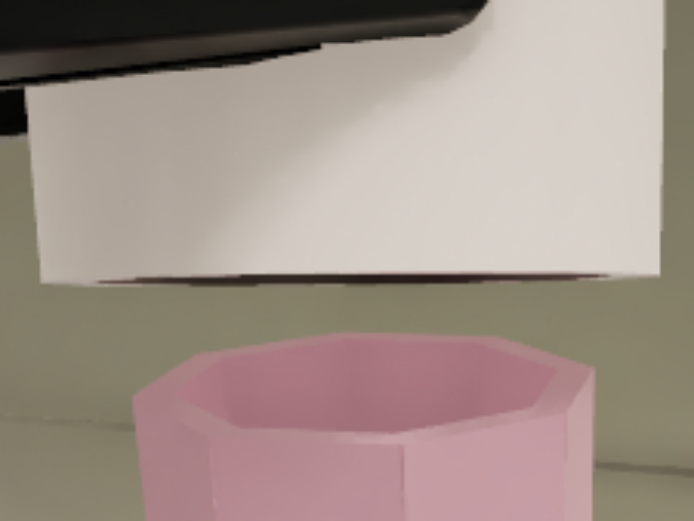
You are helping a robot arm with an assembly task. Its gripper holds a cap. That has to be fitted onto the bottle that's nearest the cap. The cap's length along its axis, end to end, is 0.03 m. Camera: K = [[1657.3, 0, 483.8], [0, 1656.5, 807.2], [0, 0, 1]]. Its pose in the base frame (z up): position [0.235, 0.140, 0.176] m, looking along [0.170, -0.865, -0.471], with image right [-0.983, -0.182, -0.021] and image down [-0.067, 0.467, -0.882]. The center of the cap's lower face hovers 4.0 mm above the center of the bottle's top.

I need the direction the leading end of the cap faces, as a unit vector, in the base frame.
[-0.03, 0.20, -0.98]
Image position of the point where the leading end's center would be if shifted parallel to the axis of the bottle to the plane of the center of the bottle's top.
[360, 382]
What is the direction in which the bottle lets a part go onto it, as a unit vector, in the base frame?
[0.00, 0.00, -1.00]
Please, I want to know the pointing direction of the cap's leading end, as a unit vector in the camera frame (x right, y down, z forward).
[0.01, 0.96, 0.29]
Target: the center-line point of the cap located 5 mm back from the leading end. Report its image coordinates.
[349, 141]
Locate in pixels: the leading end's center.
[354, 279]
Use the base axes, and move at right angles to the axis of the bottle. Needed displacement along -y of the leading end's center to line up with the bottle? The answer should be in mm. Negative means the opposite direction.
0.3
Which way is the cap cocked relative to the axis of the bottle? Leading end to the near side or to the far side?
Near side
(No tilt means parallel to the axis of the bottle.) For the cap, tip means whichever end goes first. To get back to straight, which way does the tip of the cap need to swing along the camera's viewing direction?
Away from the camera
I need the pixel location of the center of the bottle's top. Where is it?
[364, 380]
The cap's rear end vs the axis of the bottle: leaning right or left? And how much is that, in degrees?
1° right
